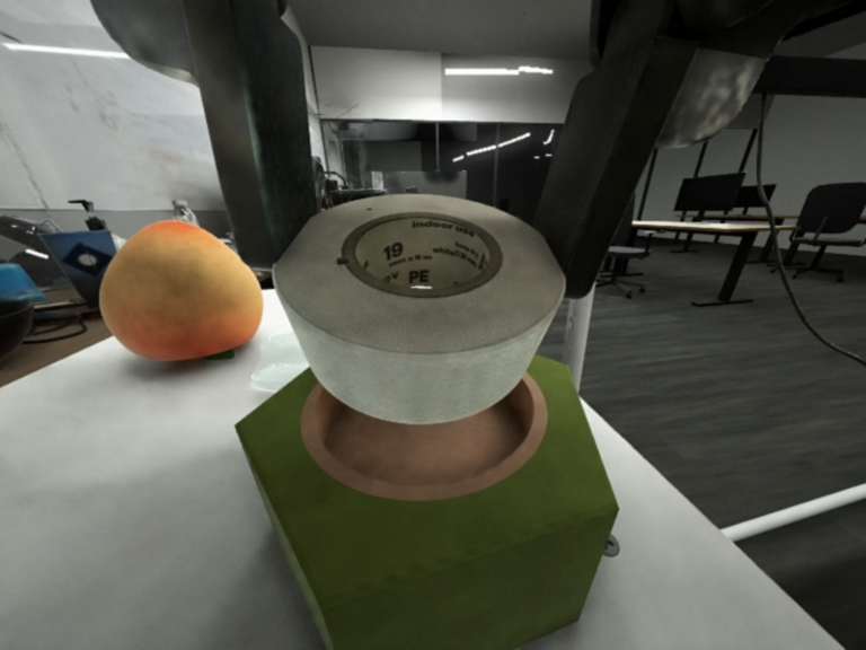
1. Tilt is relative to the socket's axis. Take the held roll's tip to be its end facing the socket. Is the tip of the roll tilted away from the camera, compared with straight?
Yes

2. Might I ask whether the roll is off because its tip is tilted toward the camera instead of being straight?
No

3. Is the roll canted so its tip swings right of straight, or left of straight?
Left

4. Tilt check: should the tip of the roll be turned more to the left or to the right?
right

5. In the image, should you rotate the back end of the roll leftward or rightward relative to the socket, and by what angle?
Leftward, 3°
